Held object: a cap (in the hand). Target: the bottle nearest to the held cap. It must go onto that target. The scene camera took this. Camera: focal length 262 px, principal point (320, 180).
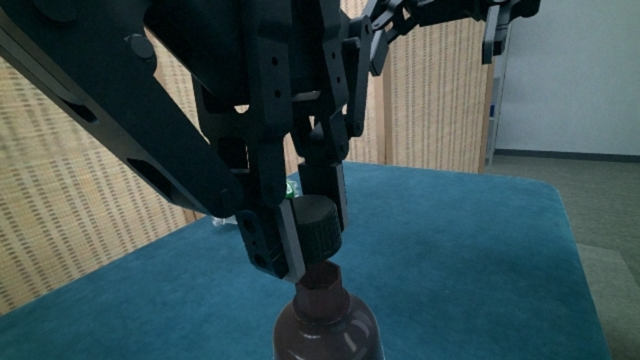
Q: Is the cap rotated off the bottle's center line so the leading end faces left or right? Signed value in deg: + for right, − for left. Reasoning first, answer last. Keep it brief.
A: Leading end at (310, 243)
10 mm back along its center line: (306, 226)
If it were straight, that would be at (308, 225)
The difference has a component of 1.5 px left
At about 2.14 px/mm, that's 1.5 / 2.14 = 0.7 mm
Its back end leans asin(0.7 / 10) = 4° that way, so its leading end points right
Answer: 4
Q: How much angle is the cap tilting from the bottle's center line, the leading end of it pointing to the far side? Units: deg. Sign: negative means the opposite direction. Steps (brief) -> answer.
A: If it were straight, the cap would be seen about 57° from end-on
It's seen about 55° from end-on
Its back end leans 57 - 55 = 2° to the near side, so its leading end points to the far side
Answer: 2
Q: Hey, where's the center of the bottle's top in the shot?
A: (317, 274)
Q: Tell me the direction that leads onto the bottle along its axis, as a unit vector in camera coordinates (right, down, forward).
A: [0.09, 0.93, 0.34]
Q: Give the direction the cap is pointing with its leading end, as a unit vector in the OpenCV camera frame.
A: [0.16, 0.91, 0.38]
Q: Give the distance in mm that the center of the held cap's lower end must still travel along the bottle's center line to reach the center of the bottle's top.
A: 19.7 mm
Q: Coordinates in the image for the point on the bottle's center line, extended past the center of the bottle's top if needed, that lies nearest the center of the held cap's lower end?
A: (314, 241)
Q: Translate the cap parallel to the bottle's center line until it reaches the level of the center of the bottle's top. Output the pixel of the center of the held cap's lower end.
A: (314, 276)
